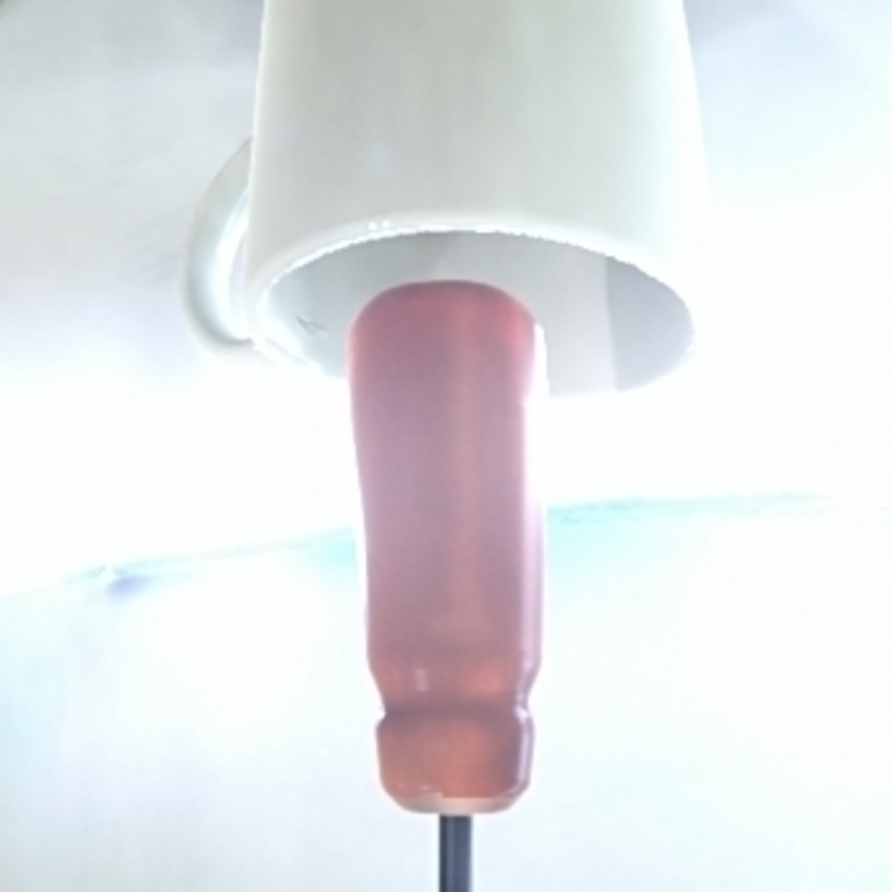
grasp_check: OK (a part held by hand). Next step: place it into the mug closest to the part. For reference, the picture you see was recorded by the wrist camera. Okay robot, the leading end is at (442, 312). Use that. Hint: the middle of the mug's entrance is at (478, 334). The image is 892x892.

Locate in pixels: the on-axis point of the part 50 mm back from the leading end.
(453, 590)
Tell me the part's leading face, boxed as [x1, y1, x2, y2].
[353, 275, 531, 344]
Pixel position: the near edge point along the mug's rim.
(483, 230)
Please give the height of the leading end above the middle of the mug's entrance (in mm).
5 mm
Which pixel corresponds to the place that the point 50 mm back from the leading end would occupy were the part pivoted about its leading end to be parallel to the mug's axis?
(433, 589)
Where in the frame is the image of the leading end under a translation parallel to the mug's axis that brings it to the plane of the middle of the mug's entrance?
(442, 288)
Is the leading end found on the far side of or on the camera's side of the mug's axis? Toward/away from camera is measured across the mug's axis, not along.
Camera's side
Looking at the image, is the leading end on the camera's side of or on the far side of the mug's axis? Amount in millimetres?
Camera's side, 20 mm
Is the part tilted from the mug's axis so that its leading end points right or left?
Left
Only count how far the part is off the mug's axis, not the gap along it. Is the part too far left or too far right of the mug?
left
